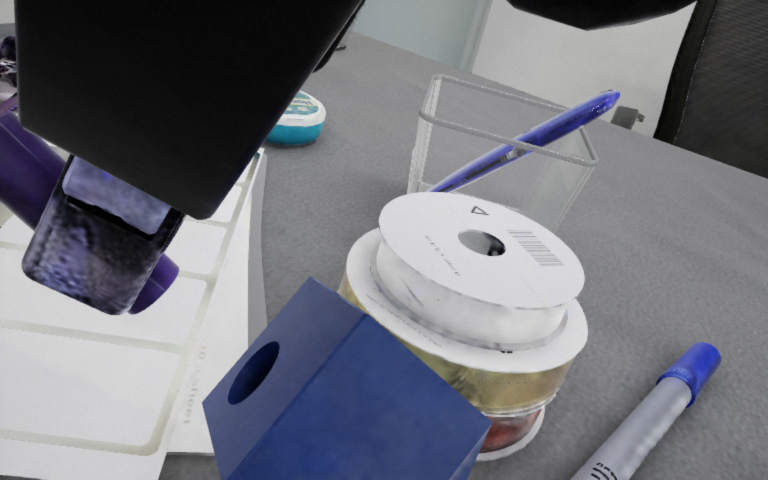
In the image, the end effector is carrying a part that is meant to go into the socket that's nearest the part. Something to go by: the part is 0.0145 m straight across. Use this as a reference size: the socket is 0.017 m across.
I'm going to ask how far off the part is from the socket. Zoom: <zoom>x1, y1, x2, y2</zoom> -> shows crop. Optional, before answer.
<zoom>0, 30, 450, 480</zoom>
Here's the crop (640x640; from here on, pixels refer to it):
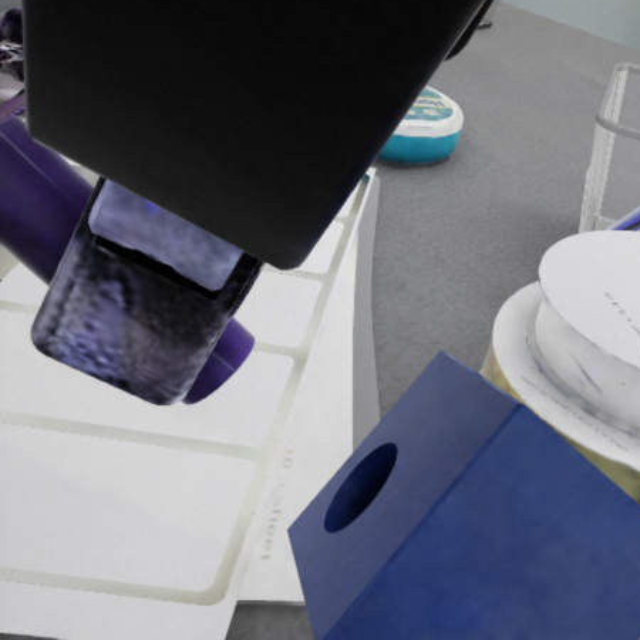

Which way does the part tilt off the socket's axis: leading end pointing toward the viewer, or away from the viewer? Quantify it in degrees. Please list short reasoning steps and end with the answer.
If it were straight, the part would be seen about 82° from end-on
It's seen about 75° from end-on
Its rear end leans 82 - 75 = 7° toward the viewer, so its leading end points away from the viewer
=> 7° away

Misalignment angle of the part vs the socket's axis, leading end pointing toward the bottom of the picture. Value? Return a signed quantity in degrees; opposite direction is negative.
4

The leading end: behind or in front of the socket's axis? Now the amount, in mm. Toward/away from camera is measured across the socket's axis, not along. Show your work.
Leading end at (220, 370), socket at (360, 486)
Gap along the axis ≈ 27.7 mm
Pushed straight in, it lands at (354, 472)
Its miss has a component of 13.7 px away from the viewer
Scale that way ≈ 1.96 px/mm
Offset = 13.7 / 1.96 = 7.0 mm
=> 7.0 mm behind

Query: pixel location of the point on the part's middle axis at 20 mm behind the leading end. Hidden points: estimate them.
(120, 280)

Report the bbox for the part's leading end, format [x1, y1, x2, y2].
[184, 336, 256, 406]

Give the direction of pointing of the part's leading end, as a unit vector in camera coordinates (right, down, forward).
[0.57, 0.69, 0.43]

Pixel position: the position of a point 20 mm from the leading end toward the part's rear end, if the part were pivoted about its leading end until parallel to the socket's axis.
(111, 287)
